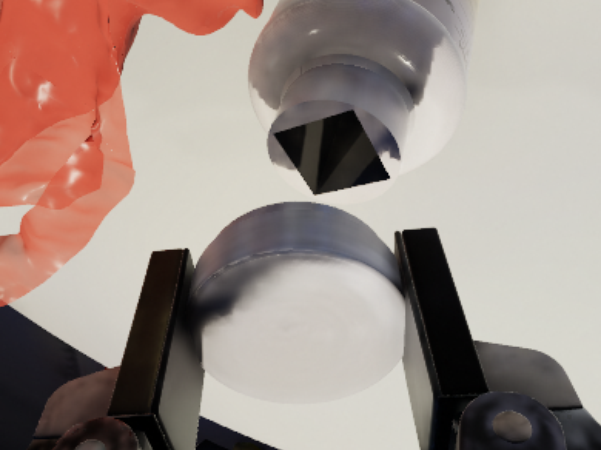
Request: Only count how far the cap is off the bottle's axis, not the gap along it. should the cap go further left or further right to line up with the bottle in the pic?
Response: further left

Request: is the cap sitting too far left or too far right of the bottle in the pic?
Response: too far right

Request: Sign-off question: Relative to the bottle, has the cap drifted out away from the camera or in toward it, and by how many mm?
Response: In toward the camera, 2.6 mm

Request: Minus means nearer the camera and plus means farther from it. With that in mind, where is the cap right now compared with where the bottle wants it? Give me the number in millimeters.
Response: -2.6 mm

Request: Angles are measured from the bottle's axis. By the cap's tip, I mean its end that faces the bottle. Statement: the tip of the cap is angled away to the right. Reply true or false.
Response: false

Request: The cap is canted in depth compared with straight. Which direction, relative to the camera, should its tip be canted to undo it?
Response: Toward the camera

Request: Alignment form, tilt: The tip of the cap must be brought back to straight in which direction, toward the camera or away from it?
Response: The tip must be brought back 16° toward the camera.
